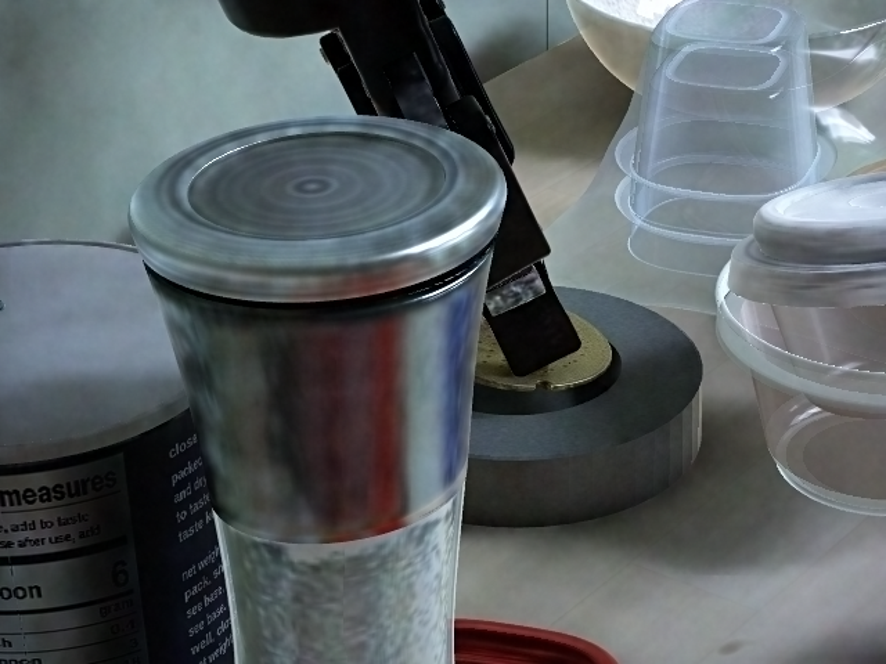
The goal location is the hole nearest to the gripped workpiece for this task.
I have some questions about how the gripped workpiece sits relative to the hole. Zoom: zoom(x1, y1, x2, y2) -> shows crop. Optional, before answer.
zoom(270, 200, 710, 640)
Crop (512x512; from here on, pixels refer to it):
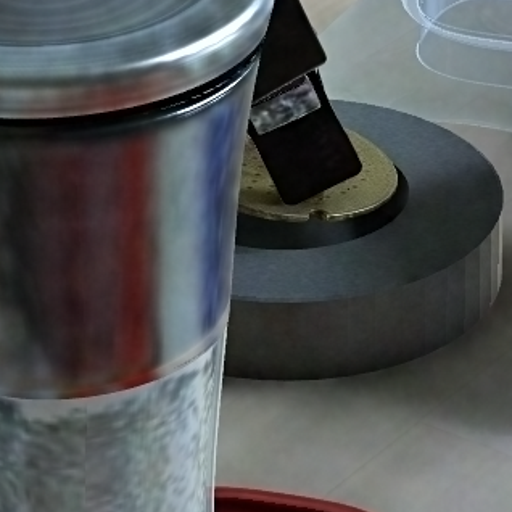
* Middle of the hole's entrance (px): (290, 191)
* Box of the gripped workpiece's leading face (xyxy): [168, 117, 395, 225]
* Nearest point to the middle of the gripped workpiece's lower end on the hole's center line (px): (290, 172)
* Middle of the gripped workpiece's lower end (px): (281, 170)
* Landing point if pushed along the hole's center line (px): (282, 189)

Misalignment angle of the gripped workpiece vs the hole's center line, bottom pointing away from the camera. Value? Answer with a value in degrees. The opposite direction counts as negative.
-1

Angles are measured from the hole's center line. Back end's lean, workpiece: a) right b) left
a
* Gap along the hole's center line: 5.6 mm
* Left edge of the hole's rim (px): (172, 194)
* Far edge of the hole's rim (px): (289, 136)
